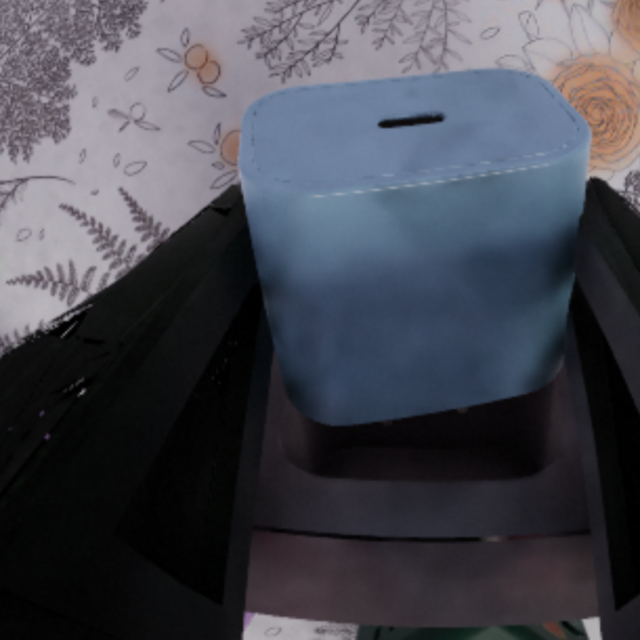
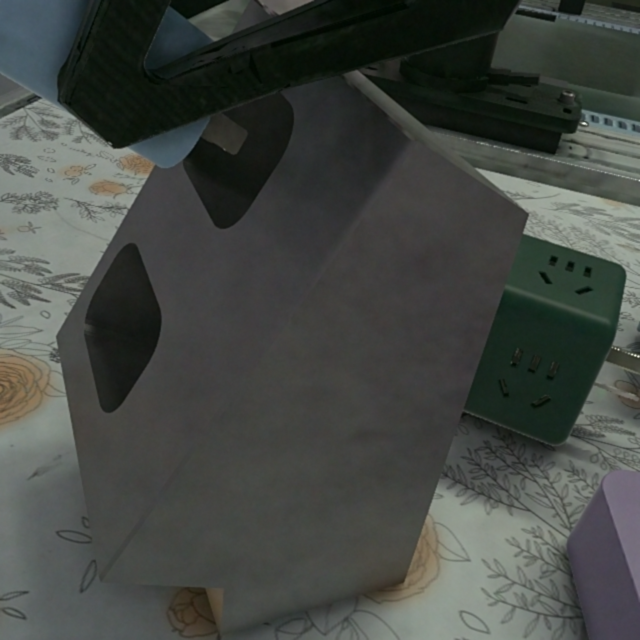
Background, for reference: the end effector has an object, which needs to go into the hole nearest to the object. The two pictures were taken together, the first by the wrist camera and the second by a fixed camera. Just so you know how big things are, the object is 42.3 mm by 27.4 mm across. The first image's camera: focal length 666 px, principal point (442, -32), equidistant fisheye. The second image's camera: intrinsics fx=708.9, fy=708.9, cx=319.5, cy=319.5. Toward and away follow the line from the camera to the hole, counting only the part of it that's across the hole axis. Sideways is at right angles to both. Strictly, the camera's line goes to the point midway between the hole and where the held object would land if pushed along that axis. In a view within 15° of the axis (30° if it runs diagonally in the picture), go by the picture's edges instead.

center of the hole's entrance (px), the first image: (421, 410)
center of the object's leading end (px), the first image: (422, 407)
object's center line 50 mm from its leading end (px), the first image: (412, 170)
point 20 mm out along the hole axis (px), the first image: (417, 326)
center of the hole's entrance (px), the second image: (232, 139)
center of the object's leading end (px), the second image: (229, 138)
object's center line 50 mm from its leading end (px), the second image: (28, 3)
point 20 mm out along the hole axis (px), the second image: (157, 100)
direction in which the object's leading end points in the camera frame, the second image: [0.68, 0.35, 0.64]
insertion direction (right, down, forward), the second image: [0.74, 0.27, 0.62]
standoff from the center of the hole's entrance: 0.6 mm
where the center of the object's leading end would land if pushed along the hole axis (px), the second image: (232, 139)
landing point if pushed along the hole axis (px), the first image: (422, 410)

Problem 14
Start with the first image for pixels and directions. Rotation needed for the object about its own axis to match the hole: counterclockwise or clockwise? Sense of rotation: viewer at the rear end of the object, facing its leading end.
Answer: clockwise

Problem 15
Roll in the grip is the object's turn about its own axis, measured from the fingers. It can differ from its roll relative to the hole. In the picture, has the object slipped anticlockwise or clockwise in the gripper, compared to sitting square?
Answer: anticlockwise

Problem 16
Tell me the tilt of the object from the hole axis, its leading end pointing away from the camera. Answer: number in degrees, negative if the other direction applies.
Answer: +6

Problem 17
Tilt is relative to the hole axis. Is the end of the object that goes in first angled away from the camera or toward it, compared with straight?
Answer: away

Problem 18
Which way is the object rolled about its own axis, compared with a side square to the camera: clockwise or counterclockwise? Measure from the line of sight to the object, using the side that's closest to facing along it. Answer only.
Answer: counterclockwise
